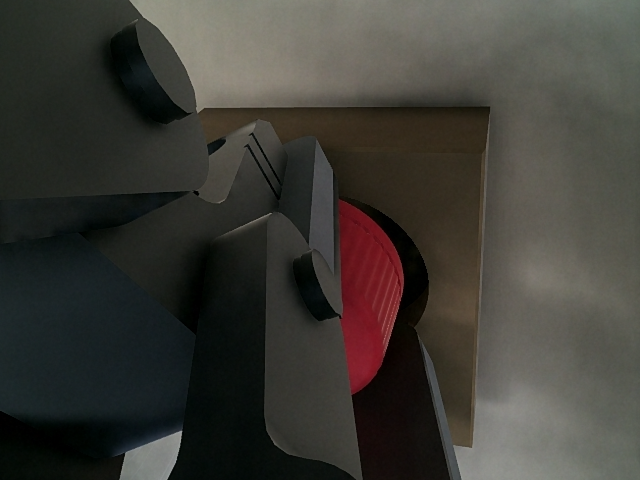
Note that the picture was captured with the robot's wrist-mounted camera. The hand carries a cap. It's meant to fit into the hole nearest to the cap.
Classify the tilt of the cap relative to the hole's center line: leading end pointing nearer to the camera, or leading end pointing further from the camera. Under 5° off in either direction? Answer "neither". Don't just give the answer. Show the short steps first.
Leading end at (311, 269)
10 mm back along its center line: (292, 311)
If it were straight, that would be at (292, 308)
The difference has a component of 2.5 px further from the camera
At about 5.08 px/mm, that's 2.5 / 5.08 = 0.5 mm
Its back end leans asin(0.5 / 10) = 3° that way, so its leading end points nearer to the camera
Final answer: neither
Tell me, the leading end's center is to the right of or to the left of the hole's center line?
Left
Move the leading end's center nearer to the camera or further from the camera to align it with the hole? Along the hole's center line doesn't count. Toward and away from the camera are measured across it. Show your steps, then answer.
Leading end at (311, 269), hole at (331, 279)
Gap along the axis ≈ 4.5 mm
Pushed straight in, it lands at (319, 254)
Its miss has a component of 17.8 px nearer to the camera
Scale that way ≈ 4.75 px/mm
Offset = 17.8 / 4.75 = 3.7 mm
Final answer: Further
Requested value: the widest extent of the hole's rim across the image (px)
194
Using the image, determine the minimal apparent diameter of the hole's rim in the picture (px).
151
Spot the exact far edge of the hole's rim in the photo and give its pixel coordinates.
(301, 341)
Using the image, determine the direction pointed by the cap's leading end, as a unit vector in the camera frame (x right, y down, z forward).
[0.26, -0.57, 0.78]
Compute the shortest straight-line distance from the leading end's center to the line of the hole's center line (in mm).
5.2
